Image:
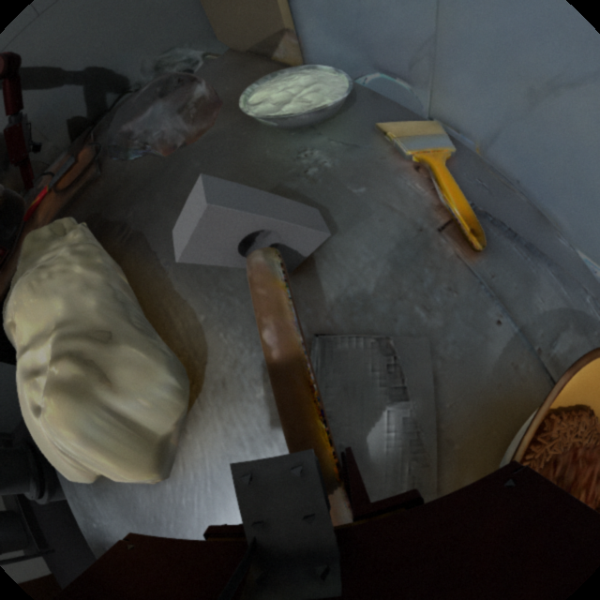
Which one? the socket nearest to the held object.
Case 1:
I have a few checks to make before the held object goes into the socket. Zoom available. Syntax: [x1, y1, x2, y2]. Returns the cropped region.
[160, 190, 360, 390]
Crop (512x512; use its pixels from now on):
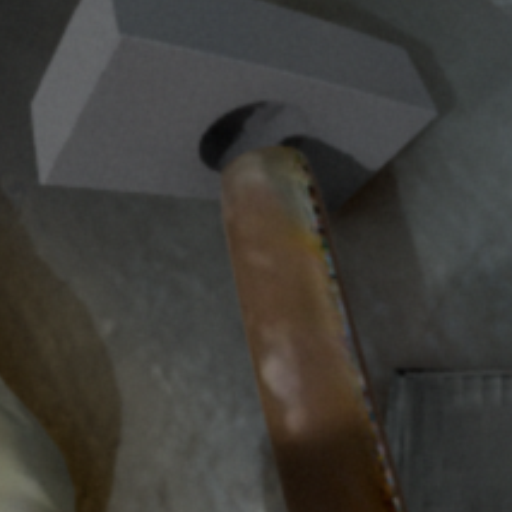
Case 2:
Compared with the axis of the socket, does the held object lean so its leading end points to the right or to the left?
right
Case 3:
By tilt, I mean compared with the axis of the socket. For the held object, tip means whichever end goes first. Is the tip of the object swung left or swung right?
It's swung right.
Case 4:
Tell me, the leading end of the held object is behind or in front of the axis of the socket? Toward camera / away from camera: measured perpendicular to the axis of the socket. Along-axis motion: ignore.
behind
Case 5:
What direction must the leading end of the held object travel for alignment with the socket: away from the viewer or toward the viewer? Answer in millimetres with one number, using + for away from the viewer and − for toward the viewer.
-4
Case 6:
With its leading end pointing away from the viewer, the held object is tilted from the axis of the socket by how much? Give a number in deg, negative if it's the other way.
-2
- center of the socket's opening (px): (255, 139)
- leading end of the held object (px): (262, 165)
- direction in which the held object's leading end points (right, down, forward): [-0.26, -0.90, 0.34]
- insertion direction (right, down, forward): [-0.34, -0.87, 0.37]
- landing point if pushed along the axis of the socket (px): (256, 146)
